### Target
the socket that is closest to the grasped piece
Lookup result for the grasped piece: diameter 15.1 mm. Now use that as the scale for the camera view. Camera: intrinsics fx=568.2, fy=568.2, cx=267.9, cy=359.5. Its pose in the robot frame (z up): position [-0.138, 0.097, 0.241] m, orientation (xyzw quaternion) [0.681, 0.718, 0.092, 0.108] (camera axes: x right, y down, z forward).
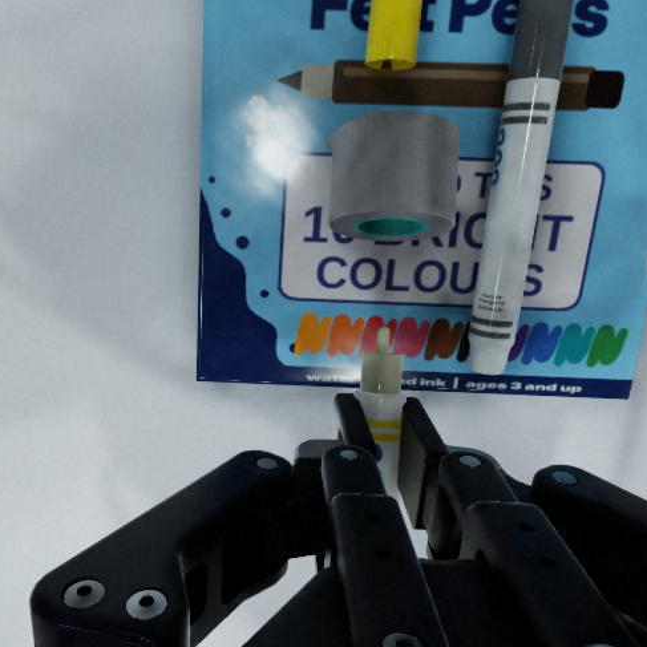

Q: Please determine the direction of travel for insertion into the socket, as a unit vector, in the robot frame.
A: [-0.96, 0.00, -0.29]

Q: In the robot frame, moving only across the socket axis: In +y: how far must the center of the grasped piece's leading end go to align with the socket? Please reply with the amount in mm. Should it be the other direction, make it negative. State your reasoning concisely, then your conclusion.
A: Move right ≈ 0.2 mm, along [-0.05, 0.98, 0.17]
Move away from the camera ≈ -3.3 mm, along [0.29, 0.18, -0.94]
y: 0.2 × 0.98 + -3.3 × 0.18 = -0.4 mm
So: -0.4

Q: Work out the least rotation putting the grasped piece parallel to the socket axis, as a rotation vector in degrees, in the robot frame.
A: [0, -4, 0]

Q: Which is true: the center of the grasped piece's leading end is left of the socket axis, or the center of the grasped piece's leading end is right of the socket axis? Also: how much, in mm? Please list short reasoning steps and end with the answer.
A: Leading end at (384,326), socket at (390,227)
Gap along the axis ≈ 27.6 mm
Pushed straight in, it lands at (389,230)
Its miss has a component of 0.8 px left
Scale that way ≈ 3.59 px/mm
Offset = 0.8 / 3.59 = 0.2 mm
So: Left, 0.2 mm

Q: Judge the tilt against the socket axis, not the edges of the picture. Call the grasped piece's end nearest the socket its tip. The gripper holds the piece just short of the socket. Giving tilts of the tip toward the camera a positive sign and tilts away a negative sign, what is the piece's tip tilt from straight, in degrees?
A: +4°

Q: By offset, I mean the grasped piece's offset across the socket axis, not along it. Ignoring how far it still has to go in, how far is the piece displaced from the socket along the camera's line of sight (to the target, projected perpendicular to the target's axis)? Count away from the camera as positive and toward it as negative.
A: +3.3 mm

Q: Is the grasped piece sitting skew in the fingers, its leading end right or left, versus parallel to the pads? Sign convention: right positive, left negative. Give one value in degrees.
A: 0

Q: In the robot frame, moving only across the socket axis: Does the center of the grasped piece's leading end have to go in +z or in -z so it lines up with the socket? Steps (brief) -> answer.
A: Move right ≈ 0.2 mm, along [-0.05, 0.98, 0.17]
Move away from the camera ≈ -3.3 mm, along [0.29, 0.18, -0.94]
z: 0.2 × 0.17 + -3.3 × -0.94 = 3.1 mm
So: +z

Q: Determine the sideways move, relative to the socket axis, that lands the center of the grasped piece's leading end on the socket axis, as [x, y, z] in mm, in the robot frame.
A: [-1.0, -0.4, 3.1]
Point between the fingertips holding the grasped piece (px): (373,423)
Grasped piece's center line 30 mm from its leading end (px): (377,429)
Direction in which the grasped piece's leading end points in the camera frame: [0.05, -1.00, -0.06]
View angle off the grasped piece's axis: 90°
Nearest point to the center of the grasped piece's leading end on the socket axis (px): (385,325)
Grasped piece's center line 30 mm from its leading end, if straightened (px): (378,430)
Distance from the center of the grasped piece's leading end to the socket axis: 3.3 mm
